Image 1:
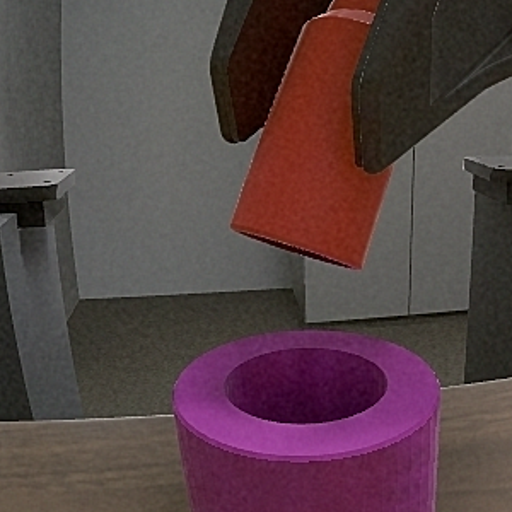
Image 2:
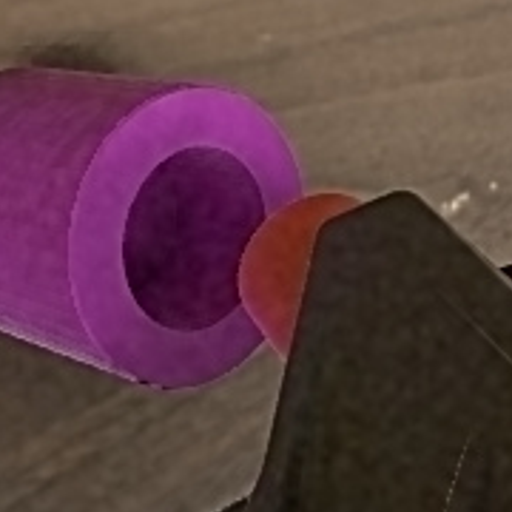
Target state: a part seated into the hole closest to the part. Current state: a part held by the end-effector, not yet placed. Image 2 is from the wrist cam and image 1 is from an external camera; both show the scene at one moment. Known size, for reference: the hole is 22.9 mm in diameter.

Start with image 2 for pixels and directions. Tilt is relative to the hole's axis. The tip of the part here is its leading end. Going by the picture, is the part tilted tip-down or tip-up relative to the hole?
tip-up
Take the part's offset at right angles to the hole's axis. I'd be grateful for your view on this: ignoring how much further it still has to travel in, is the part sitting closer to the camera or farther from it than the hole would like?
farther
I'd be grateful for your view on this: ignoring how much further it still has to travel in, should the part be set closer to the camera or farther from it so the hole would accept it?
closer
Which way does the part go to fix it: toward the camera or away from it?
Toward the camera, 1 mm.
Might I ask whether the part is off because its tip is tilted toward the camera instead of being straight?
No
